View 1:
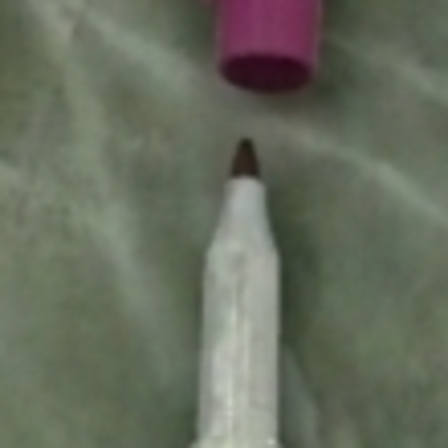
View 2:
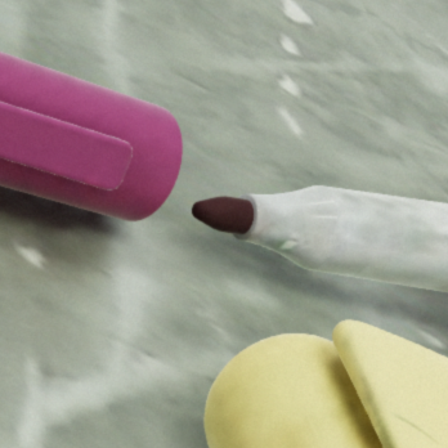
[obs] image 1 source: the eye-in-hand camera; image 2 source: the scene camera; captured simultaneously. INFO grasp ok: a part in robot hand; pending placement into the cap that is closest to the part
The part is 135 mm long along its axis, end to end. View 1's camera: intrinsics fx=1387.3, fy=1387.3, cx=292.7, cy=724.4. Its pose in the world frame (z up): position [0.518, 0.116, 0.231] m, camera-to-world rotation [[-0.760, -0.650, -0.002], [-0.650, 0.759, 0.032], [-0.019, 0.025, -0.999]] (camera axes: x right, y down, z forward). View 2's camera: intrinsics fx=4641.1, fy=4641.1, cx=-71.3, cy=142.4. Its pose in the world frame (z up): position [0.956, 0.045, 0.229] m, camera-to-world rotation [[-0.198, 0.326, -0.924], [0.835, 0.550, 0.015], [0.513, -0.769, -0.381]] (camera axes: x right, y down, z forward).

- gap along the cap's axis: 6 mm

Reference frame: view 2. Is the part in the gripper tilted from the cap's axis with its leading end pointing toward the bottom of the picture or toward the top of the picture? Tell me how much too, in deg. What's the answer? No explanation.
down, 7°
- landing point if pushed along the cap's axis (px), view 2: (141, 193)
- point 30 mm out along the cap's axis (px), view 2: (383, 237)
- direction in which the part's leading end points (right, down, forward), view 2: [-0.83, -0.13, -0.55]
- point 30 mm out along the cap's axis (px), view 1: (254, 351)
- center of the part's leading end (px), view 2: (194, 209)
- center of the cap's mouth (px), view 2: (143, 163)
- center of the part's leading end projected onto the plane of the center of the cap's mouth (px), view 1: (248, 80)

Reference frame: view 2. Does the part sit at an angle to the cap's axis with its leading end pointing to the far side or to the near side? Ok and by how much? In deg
far side, 2°

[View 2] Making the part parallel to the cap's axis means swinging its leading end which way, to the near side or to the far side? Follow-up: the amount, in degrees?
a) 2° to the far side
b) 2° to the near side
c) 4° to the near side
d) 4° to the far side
b
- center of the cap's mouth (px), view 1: (266, 73)
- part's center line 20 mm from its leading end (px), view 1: (240, 314)

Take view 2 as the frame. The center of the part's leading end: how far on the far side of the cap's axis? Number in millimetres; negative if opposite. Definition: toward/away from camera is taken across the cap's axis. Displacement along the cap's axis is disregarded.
-1

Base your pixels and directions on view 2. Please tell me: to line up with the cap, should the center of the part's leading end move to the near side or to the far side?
far side
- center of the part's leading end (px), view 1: (245, 138)

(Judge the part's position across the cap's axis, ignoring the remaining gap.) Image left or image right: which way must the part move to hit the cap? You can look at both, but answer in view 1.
Image right

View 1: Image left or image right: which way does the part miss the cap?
Image left

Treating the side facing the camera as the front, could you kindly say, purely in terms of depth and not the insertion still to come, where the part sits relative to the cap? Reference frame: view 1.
Behind it
